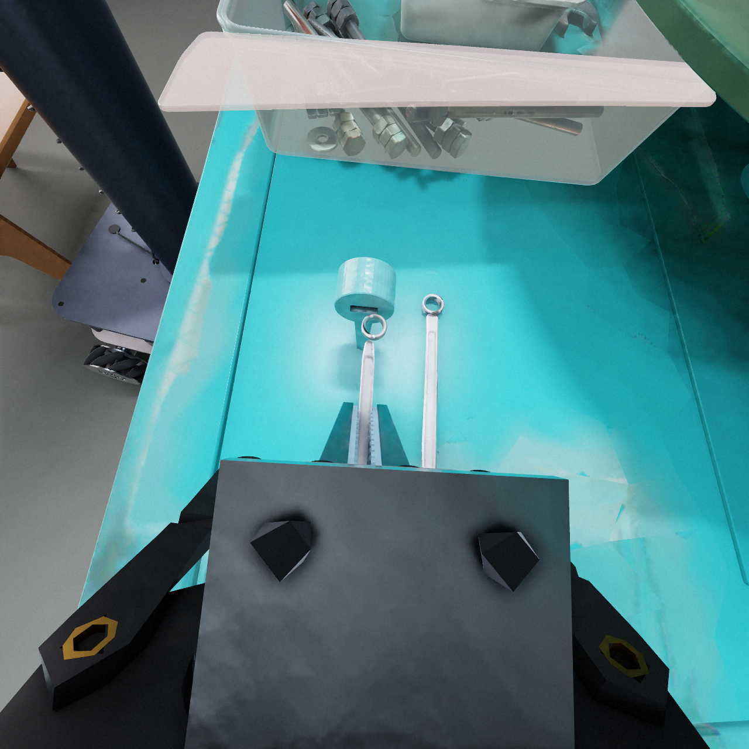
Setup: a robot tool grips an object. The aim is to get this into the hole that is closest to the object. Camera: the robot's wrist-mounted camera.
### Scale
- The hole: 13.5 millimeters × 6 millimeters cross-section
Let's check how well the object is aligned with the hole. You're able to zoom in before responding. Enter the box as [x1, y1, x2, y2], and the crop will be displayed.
[330, 270, 470, 410]
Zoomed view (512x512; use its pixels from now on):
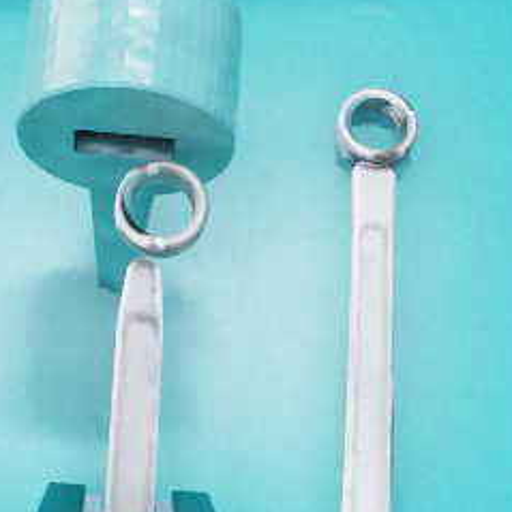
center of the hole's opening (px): (125, 145)
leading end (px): (164, 164)
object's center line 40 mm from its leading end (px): (145, 468)
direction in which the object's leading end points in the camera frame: [0.06, -0.98, 0.19]
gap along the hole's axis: 2.4 mm
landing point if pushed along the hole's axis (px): (165, 148)

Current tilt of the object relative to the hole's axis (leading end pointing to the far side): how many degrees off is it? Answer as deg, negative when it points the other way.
-8

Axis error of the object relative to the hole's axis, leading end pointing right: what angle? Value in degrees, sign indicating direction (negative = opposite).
-1
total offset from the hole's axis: 5.3 mm
